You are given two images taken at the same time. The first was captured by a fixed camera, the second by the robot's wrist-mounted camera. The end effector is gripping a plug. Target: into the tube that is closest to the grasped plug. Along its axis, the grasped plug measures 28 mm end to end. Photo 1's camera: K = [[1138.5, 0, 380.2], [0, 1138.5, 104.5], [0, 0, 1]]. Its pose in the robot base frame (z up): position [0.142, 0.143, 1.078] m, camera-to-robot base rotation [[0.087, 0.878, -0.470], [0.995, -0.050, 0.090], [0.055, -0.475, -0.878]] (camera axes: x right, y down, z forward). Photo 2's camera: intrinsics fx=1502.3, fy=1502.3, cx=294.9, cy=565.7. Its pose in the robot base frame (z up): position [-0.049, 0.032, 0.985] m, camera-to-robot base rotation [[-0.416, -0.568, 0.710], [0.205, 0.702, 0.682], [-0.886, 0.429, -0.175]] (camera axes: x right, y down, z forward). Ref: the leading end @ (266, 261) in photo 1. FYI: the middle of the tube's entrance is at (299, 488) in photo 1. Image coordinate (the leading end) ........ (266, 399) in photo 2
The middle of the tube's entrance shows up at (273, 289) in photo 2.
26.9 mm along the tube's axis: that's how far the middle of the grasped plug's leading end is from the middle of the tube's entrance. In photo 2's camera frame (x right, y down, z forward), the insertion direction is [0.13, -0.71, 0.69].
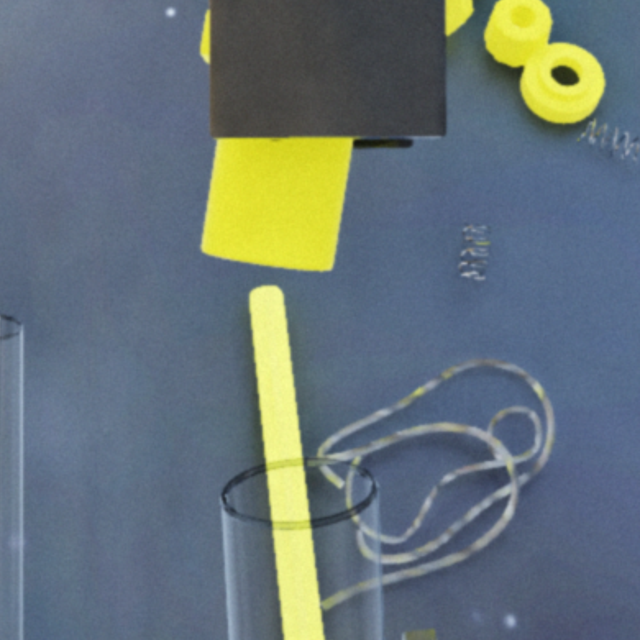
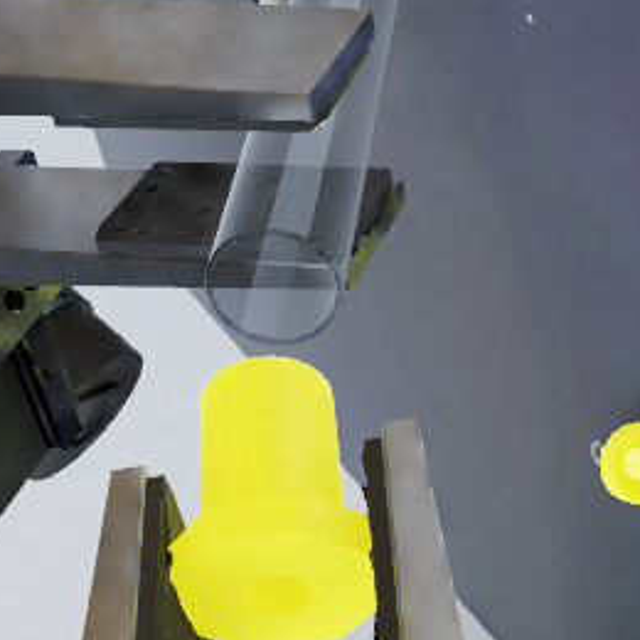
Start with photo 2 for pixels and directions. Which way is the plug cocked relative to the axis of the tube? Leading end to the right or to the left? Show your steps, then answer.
Leading end at (266, 399)
20 mm back along its center line: (274, 533)
If it were straight, that would be at (240, 513)
The difference has a component of 38.9 px to the right
At about 8.89 px/mm, that's 38.9 / 8.89 = 4.4 mm
Its tail end leans asin(4.4 / 20) = 13° that way, so its leading end points to the left
So: Left
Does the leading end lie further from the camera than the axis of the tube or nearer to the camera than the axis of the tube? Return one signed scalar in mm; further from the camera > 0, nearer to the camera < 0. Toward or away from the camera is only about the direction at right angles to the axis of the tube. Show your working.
Photo 2: leading end at (266, 399), tube at (273, 289)
Photo 1: leading end at (266, 261), tube at (299, 488)
Let g be the gap along the axis, d the offset away from photo 2's camera, and s the offset to the right in photo 2
s ≈ 2.5 mm
In photo 2 it looks 12.8 mm out along the axis: 0.59 g + 0.81 d - 0.01 s = 12.8
In photo 1 it looks 26.2 mm out along the axis: 0.92 g - 0.16 d + 0.36 s = 26.2
Solving: g = 26.9 mm, d = -3.7 mm
So: -3.7
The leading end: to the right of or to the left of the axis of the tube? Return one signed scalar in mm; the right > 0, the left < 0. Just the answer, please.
2.5
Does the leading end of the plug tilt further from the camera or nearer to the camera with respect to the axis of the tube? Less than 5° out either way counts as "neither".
Nearer
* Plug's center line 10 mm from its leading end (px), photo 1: (279, 178)
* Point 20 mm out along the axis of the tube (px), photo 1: (291, 324)
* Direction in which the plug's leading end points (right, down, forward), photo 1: [-0.15, 0.99, -0.09]
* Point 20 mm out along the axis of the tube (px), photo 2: (250, 382)
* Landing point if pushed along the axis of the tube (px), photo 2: (296, 271)
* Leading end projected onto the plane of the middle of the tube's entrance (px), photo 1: (277, 477)
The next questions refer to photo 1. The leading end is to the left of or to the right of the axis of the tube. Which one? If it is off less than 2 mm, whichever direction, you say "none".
Left
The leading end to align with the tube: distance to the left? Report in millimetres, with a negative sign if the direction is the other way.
-2.5
